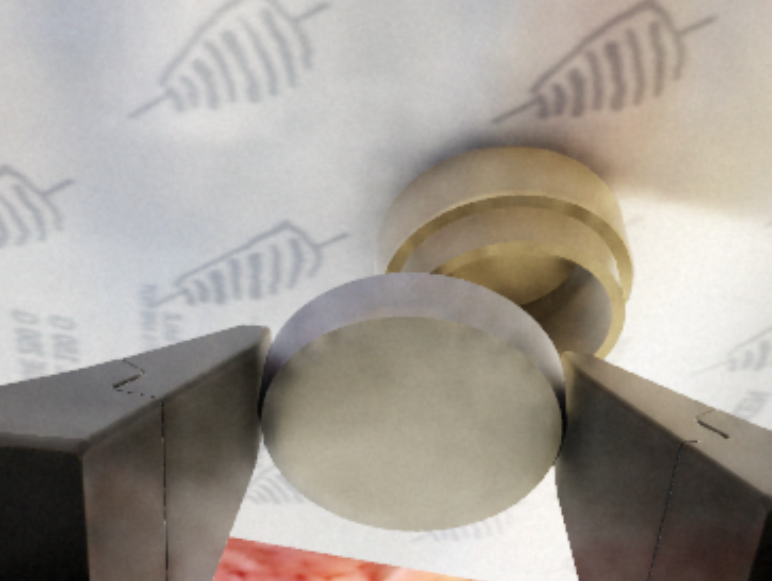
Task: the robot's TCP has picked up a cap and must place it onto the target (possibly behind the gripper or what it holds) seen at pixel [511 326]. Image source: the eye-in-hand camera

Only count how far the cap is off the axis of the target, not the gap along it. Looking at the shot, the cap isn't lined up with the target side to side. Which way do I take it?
Right
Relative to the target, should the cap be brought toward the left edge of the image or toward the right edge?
It should be brought toward the right edge.
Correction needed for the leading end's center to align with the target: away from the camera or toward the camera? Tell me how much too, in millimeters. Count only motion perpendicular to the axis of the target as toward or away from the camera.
away, 10 mm
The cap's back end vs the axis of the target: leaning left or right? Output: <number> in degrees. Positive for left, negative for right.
5
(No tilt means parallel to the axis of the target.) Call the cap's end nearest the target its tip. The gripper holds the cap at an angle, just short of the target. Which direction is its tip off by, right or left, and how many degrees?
Right, 5 degrees
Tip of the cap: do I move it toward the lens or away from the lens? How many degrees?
Toward the lens, 7°
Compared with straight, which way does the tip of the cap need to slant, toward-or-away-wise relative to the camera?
Toward the camera
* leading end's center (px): [413, 389]
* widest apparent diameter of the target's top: 231 px
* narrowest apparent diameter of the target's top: 158 px
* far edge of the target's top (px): [517, 400]
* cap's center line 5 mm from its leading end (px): [412, 416]
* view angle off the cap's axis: 43°
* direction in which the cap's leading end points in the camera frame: [0.03, -0.70, 0.72]
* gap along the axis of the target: 19 mm
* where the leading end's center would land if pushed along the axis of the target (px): [405, 288]
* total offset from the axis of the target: 18 mm
